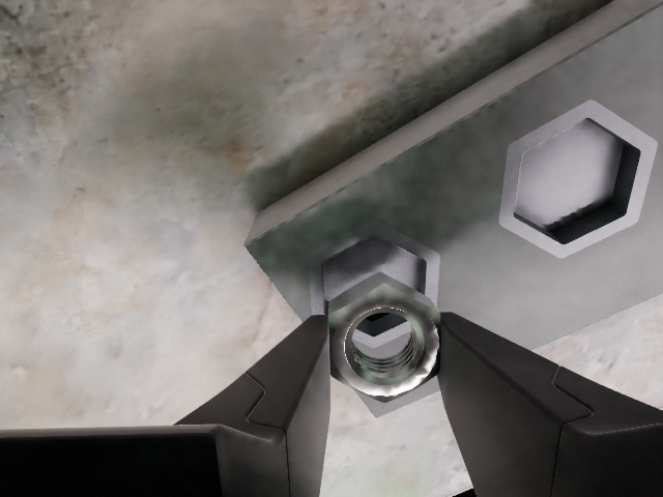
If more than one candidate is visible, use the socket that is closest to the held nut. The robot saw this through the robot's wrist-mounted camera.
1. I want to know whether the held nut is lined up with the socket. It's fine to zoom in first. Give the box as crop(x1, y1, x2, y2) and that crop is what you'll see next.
crop(250, 220, 470, 440)
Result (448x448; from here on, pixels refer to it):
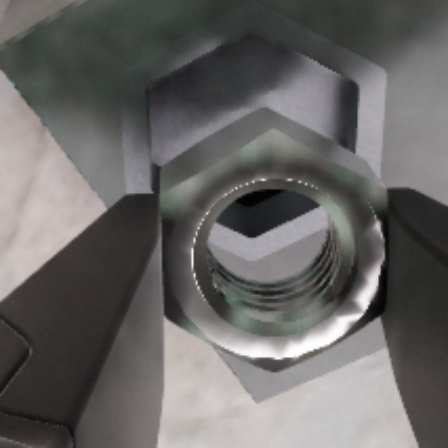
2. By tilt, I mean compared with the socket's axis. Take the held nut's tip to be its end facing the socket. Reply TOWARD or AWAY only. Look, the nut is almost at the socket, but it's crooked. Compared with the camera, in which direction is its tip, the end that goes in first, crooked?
AWAY
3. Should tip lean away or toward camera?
toward
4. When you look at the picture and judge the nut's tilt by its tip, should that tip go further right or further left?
The tip should go further right.
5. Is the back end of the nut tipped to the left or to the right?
right
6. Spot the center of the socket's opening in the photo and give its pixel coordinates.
[252, 139]
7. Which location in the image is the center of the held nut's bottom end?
[263, 217]
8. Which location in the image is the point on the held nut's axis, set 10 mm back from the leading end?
[272, 249]
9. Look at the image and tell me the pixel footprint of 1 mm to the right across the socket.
7.6
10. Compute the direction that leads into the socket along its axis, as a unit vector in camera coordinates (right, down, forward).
[0.02, -0.43, 0.90]
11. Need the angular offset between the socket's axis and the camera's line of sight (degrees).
31 degrees
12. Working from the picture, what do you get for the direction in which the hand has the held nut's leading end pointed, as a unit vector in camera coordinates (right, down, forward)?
[0.00, -0.18, 0.98]
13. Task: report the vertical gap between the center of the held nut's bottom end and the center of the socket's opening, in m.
0.0175 m
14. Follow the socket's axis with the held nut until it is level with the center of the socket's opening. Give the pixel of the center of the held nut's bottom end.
[254, 140]
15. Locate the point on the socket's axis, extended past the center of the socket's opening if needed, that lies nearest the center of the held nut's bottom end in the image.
[261, 216]
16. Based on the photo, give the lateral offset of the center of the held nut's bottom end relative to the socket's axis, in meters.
0.0003 m
